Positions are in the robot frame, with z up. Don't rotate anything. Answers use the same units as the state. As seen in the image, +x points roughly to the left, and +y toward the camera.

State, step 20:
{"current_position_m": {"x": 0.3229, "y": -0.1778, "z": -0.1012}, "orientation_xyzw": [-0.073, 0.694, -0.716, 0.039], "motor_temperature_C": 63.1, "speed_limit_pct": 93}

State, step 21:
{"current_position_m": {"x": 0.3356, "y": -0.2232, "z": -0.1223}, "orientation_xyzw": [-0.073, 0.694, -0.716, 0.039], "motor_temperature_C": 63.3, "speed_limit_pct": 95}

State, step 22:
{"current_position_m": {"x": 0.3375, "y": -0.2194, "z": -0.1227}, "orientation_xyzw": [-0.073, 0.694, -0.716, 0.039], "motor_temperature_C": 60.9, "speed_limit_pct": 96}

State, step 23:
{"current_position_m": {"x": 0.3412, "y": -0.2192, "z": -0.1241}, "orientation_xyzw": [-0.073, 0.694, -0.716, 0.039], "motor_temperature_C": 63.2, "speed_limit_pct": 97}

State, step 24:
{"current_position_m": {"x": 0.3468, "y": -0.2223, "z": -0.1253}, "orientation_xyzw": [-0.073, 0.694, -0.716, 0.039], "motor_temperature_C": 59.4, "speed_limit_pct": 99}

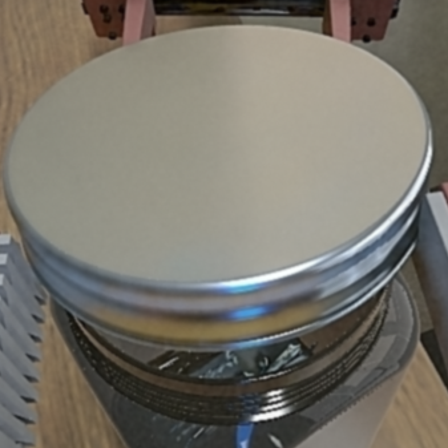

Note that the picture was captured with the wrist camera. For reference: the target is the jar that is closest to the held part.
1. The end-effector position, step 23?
{"x": 0.3412, "y": -0.2192, "z": -0.1241}
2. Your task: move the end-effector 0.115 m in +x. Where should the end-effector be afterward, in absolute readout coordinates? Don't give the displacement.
{"x": 0.4618, "y": -0.2223, "z": -0.1253}
